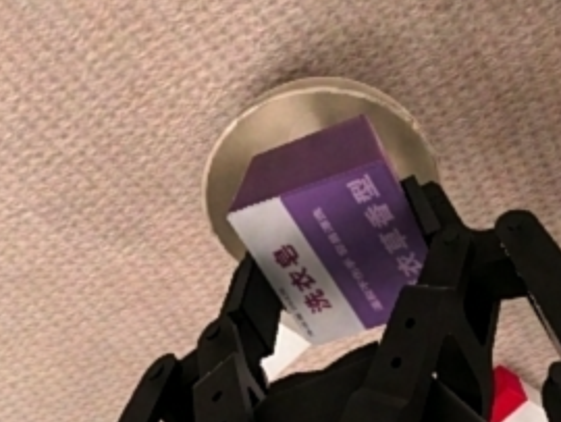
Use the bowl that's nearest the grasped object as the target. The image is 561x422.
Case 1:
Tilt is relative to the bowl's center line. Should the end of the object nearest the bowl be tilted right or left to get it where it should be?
left

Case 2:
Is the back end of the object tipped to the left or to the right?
left

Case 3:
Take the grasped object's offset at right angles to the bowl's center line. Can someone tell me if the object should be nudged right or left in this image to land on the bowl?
It should be nudged left.

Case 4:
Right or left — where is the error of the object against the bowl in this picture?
Right

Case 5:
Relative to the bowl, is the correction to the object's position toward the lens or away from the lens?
Away from the lens
